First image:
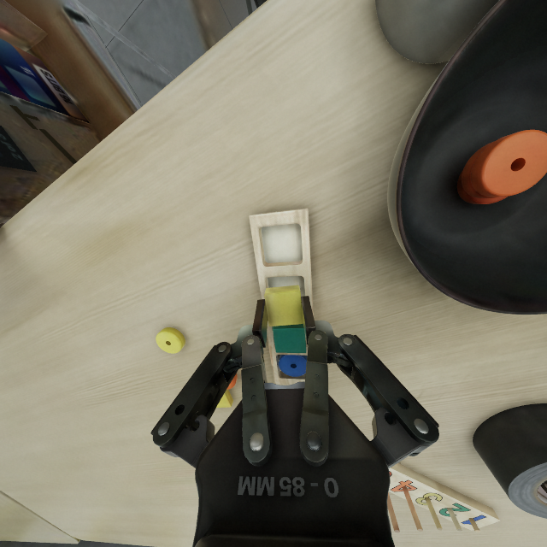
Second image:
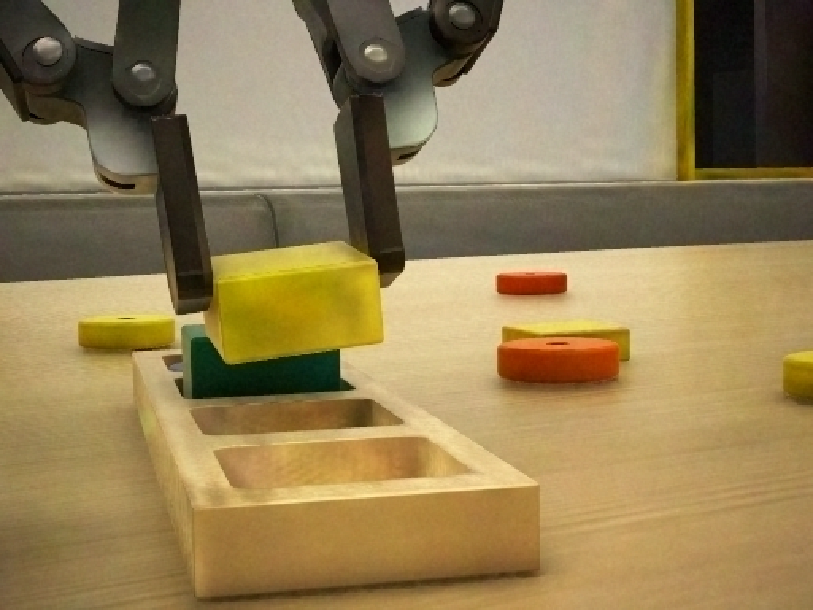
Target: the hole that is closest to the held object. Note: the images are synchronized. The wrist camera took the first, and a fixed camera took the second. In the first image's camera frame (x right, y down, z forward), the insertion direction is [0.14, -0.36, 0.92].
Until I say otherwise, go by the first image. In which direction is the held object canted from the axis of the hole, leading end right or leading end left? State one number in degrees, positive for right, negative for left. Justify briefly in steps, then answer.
Leading end at (284, 301)
10 mm back along its center line: (284, 306)
If it were straight, that would be at (283, 307)
The difference has a component of 0.7 px right
At about 1.09 px/mm, that's 0.7 / 1.09 = 0.6 mm
Its tail end leans asin(0.6 / 10) = 3° that way, so its leading end points left
Answer: -3

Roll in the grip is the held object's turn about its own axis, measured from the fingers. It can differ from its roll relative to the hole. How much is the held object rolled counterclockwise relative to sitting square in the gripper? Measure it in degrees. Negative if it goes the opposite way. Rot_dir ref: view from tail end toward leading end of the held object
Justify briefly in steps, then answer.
Across its leading end, its midline runs from (268, 303) to (300, 300)
Square in the fingers, that would run from (268, 302) to (300, 300)
So it's rolled about 1° counterclockwise
Answer: +1

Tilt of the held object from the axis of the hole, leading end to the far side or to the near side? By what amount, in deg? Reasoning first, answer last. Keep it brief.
Leading end at (284, 301)
10 mm back along its center line: (284, 306)
If it were straight, that would be at (283, 307)
The difference has a component of 1.0 px to the near side
At about 0.94 px/mm, that's 1.0 / 0.94 = 1.1 mm
Its tail end leans asin(1.1 / 10) = 6° that way, so its leading end points to the far side
Answer: far side, 6°

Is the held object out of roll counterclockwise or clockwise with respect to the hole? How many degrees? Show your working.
Across its leading end, its midline runs from (268, 303) to (300, 300)
Matched to the hole, that would run from (268, 302) to (300, 300)
So it's rolled about 1° counterclockwise
Answer: counterclockwise, 1°
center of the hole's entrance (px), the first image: (285, 293)
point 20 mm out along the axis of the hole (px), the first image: (284, 303)
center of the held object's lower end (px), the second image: (292, 340)
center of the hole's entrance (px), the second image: (292, 415)
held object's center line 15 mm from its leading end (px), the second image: (284, 267)
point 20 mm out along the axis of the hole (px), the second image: (290, 317)
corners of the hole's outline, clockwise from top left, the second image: (187, 406), (370, 396), (409, 424), (203, 436)
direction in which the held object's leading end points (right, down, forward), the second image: [0.09, 0.98, 0.18]
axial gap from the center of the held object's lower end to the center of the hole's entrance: 15.4 mm
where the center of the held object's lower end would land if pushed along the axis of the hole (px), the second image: (294, 414)
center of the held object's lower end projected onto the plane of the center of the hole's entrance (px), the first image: (285, 294)
